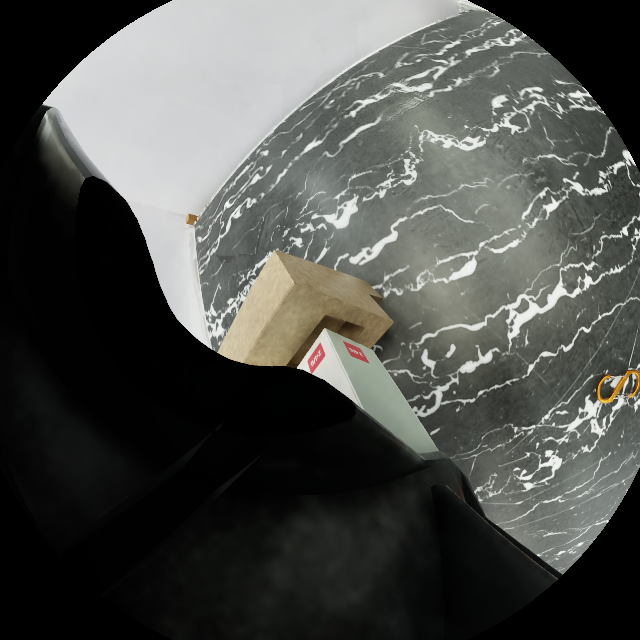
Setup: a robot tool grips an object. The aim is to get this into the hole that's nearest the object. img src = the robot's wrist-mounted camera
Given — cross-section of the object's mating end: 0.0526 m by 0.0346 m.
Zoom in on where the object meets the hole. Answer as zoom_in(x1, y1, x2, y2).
zoom_in(230, 250, 410, 430)
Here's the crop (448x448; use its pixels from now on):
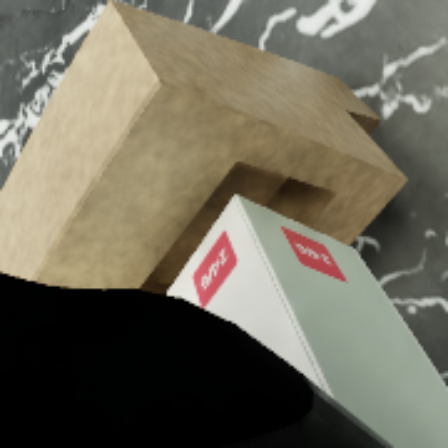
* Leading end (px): [234, 309]
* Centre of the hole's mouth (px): [226, 258]
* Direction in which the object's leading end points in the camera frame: [-0.22, -0.46, 0.86]
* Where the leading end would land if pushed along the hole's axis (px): [210, 265]

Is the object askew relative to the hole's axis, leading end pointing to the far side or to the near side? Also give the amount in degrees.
18° to the far side

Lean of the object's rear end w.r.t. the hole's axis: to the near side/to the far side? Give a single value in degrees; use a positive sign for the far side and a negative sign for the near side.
-18

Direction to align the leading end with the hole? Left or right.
Right

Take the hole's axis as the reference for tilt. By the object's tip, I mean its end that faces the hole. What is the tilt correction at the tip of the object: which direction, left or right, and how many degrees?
Left, 5°

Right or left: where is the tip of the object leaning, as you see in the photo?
right
